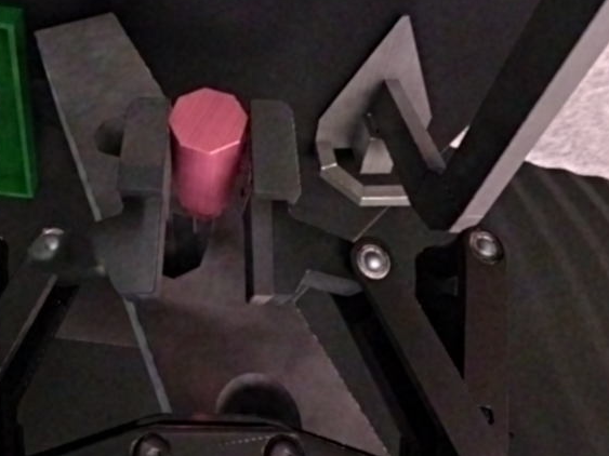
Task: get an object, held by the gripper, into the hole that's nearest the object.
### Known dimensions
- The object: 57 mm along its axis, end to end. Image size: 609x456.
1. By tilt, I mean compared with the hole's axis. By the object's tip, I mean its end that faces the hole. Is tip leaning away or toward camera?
away
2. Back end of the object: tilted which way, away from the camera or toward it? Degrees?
Toward the camera, 8.8°
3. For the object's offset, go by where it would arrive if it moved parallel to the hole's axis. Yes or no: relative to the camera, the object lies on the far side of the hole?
Yes
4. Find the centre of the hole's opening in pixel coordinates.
(172, 243)
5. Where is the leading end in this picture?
(203, 236)
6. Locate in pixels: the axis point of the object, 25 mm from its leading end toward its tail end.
(205, 196)
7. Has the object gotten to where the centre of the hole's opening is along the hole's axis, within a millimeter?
Yes
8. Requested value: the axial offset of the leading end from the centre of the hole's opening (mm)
0.7
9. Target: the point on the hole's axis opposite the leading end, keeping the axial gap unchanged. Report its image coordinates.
(172, 242)
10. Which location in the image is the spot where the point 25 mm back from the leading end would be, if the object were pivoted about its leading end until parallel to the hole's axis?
(203, 182)
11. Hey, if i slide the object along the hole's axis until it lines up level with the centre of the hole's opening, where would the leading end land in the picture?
(203, 237)
